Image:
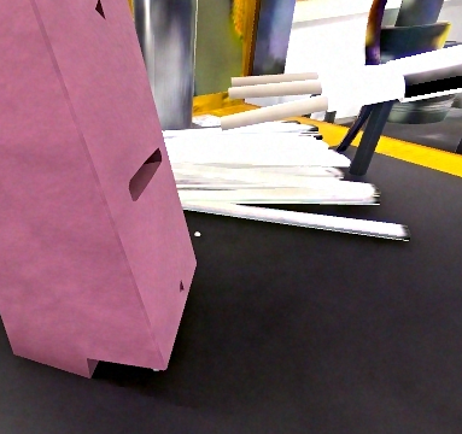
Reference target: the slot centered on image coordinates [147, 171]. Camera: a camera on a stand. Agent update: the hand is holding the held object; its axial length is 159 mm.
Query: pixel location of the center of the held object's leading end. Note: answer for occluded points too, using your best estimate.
(227, 101)
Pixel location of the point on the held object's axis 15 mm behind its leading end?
(336, 75)
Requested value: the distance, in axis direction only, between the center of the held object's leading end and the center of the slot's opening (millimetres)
21.3 mm
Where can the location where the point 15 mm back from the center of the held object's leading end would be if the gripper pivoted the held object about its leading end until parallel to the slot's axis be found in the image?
(336, 72)
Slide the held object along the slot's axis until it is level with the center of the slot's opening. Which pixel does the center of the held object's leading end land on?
(116, 130)
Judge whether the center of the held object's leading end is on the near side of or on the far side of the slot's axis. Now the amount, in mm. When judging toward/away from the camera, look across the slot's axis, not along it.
near side, 13.0 mm
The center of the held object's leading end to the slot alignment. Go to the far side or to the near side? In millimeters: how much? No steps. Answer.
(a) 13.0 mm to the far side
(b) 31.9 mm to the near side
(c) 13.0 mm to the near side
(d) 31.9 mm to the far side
a
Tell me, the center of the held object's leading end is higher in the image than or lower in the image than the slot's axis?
higher
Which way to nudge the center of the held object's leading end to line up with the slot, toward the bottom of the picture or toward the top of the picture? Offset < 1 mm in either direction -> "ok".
down
